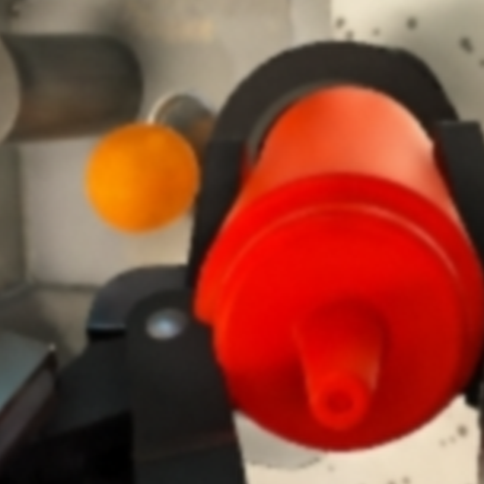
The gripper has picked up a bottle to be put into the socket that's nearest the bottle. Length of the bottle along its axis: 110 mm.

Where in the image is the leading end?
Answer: (347, 170)

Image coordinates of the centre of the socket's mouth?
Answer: (339, 173)

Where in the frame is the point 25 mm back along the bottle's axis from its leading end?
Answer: (356, 201)

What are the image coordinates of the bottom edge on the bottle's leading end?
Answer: (346, 253)

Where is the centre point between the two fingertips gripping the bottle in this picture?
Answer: (342, 187)

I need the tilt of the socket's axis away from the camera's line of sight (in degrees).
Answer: 6

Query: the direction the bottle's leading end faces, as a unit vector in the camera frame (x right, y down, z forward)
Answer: [-0.09, -0.15, 0.98]

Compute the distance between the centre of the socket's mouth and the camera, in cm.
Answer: 22.5 cm

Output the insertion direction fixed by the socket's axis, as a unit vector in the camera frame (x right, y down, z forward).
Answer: [-0.09, -0.03, 1.00]

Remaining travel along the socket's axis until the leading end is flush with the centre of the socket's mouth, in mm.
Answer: Unclear when looking along the axis: about 6 to 30 mm. A side view would settle it.

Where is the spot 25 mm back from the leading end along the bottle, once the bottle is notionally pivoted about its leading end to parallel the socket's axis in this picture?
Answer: (355, 184)

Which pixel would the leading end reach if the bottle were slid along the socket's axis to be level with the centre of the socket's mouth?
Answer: (343, 162)

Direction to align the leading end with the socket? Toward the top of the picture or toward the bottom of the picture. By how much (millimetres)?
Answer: 2 mm down

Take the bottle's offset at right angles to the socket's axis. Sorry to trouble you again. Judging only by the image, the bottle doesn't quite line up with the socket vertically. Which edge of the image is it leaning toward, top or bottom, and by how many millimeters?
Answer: Top, 2 mm

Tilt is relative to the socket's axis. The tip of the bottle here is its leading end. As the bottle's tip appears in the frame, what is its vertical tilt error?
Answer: Tip tilted up

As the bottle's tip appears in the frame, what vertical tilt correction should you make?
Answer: Tip tilted down
